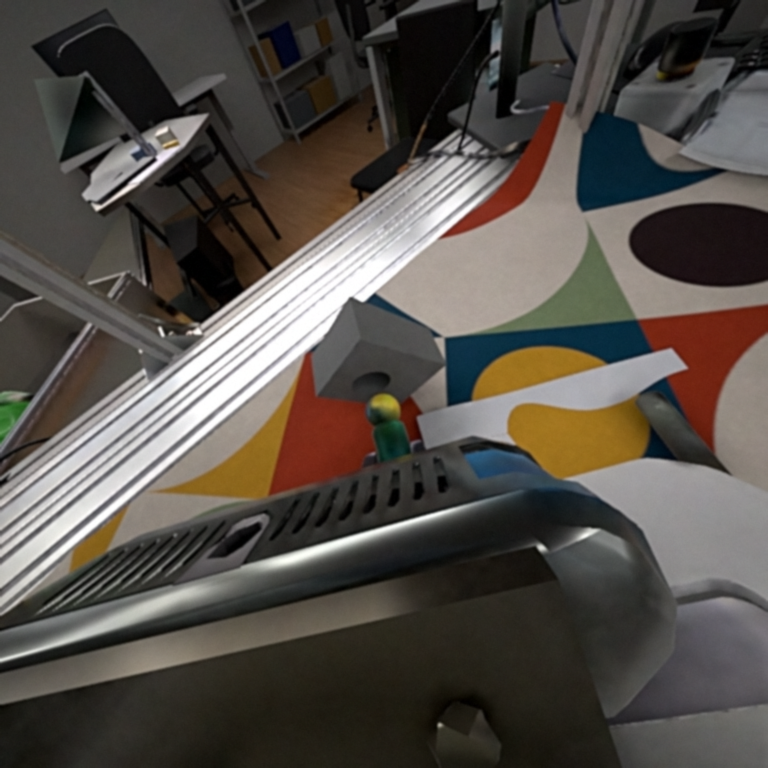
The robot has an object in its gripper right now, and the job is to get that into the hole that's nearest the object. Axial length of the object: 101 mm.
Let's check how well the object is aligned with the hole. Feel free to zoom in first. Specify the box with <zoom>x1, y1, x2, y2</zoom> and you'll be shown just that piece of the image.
<zoom>280, 330, 420, 470</zoom>
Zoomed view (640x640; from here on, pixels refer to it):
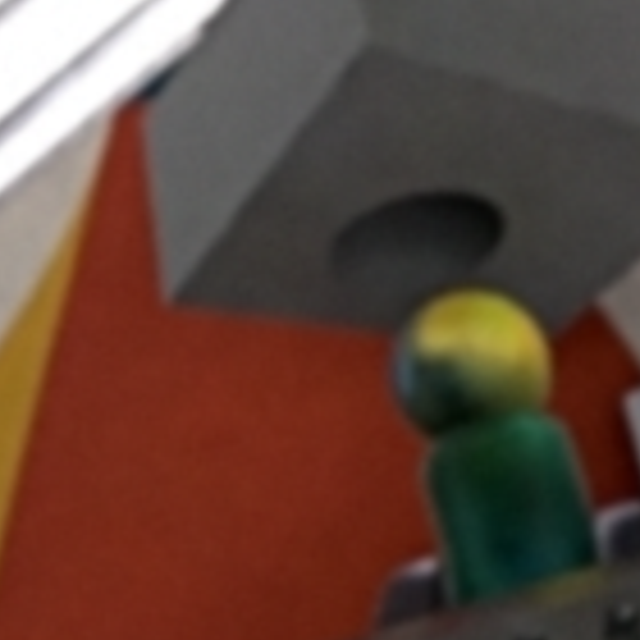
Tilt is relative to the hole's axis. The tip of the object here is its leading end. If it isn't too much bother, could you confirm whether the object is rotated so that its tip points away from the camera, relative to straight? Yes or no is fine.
No
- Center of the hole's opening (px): (416, 245)
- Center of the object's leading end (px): (448, 299)
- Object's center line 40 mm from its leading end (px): (518, 536)
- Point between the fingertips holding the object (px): (537, 584)
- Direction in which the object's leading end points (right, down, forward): [-0.28, -0.91, 0.31]
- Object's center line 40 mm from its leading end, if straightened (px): (510, 525)
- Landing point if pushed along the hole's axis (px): (432, 243)
